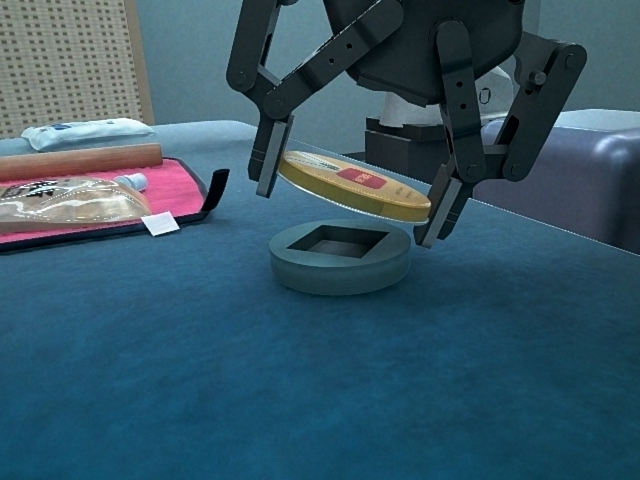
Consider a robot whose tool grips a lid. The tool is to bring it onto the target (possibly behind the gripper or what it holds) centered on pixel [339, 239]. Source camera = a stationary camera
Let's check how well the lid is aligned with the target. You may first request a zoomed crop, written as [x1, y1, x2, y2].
[150, 50, 480, 380]
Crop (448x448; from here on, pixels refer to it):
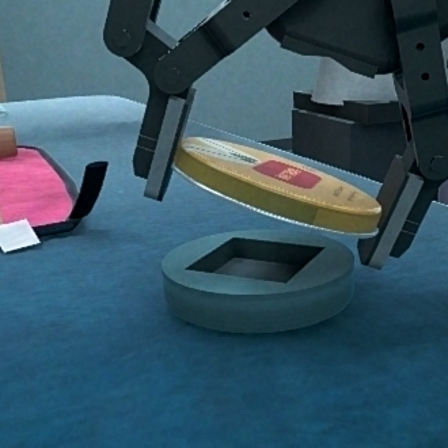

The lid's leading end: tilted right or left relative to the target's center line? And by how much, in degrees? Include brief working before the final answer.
Leading end at (274, 195)
10 mm back along its center line: (283, 169)
If it were straight, that would be at (273, 167)
The difference has a component of 9.9 px right
At about 2.83 px/mm, that's 9.9 / 2.83 = 3.5 mm
Its back end leans asin(3.5 / 10) = 20° that way, so its leading end points left
So: Left, 20°

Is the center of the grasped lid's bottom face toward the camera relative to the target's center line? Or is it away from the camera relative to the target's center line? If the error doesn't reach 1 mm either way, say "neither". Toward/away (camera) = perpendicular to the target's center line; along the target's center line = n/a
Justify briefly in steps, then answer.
Leading end at (274, 195), target at (257, 257)
Gap along the axis ≈ 26.8 mm
Pushed straight on, it lands at (276, 265)
Its miss has a component of 8.3 px toward the camera
Scale that way ≈ 0.9 px/mm
Offset = 8.3 / 0.9 = 9.2 mm
So: Toward

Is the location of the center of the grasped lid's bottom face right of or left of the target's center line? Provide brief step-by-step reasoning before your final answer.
Leading end at (274, 195), target at (257, 257)
Gap along the axis ≈ 26.8 mm
Pushed straight on, it lands at (276, 265)
Its miss has a component of 18.6 px right
Scale that way ≈ 2.64 px/mm
Offset = 18.6 / 2.64 = 7.0 mm
So: Right

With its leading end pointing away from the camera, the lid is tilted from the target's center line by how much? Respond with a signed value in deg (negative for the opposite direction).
-3

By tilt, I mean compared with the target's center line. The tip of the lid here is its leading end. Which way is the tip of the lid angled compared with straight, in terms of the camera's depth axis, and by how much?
Toward the camera, 3°
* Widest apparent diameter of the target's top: 194 px
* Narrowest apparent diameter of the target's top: 65 px
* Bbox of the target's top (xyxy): [160, 229, 354, 294]
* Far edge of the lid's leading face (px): (270, 176)
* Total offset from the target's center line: 11.6 mm
